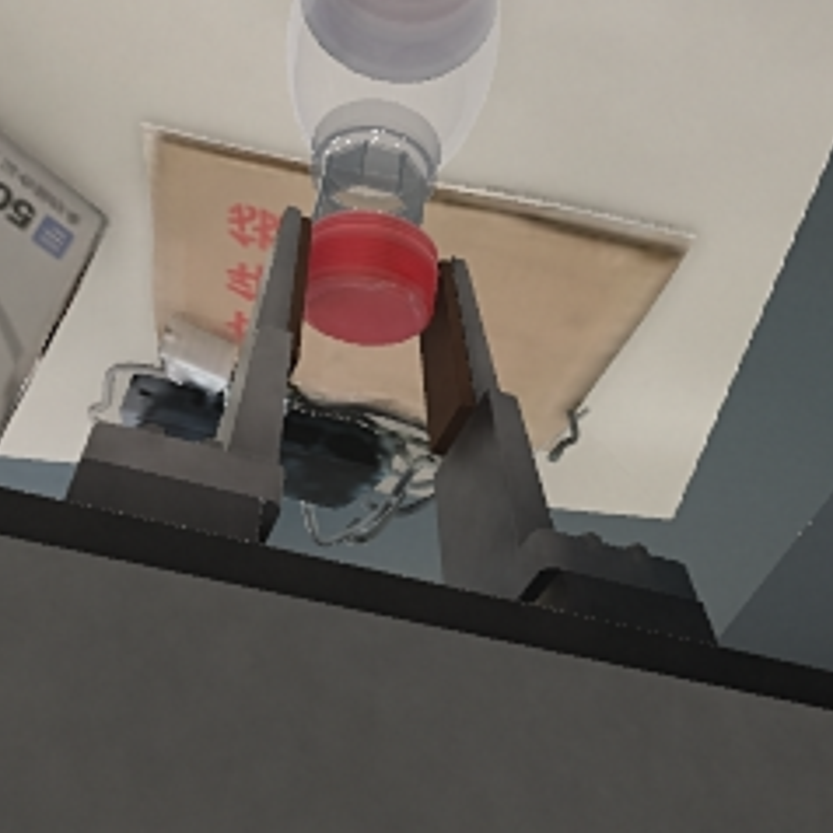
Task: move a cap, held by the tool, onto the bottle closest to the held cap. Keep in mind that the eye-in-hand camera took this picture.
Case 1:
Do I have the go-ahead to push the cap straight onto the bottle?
Not yet. Tilt the cap's back end 7° toward the camera, pivoting on its leading end. Shift the cap 2.2 mm left and 3.9 mm toward the camera. Then slide it straight on.
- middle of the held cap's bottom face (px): (371, 250)
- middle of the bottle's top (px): (366, 221)
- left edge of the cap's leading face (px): (305, 240)
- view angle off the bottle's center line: 47°
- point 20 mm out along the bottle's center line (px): (356, 287)
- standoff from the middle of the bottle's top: 5.3 mm
